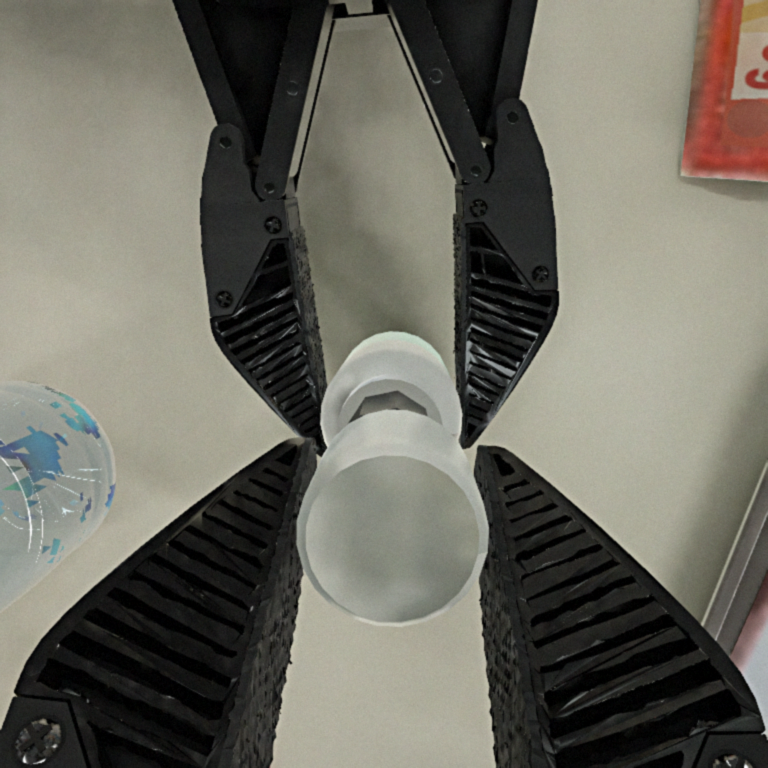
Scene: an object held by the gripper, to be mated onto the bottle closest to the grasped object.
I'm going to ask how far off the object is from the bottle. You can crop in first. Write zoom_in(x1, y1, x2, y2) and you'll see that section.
zoom_in(240, 310, 570, 640)
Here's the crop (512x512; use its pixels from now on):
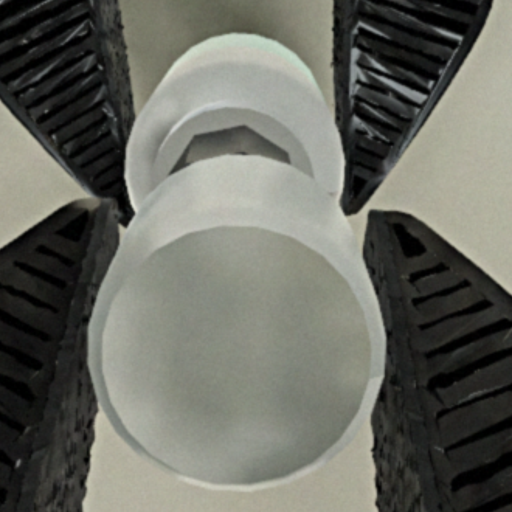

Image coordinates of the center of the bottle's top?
[228, 225]

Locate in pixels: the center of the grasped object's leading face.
[239, 272]

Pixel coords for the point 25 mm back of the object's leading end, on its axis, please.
[236, 351]

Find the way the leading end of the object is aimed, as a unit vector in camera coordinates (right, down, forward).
[0.03, -0.14, 0.99]

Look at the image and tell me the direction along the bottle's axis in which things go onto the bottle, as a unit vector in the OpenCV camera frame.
[0.03, -0.15, 0.99]

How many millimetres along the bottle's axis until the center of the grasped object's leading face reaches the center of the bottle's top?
Can't tell exactly from nearly end-on: about 21 to 38 mm. A side view would help.

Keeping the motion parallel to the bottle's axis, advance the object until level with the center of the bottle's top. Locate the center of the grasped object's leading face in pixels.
[242, 206]

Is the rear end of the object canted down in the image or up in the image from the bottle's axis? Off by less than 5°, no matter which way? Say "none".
none

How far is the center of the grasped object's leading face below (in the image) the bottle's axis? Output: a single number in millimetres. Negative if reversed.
-3

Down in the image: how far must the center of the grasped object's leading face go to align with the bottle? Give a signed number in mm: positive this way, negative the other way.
3
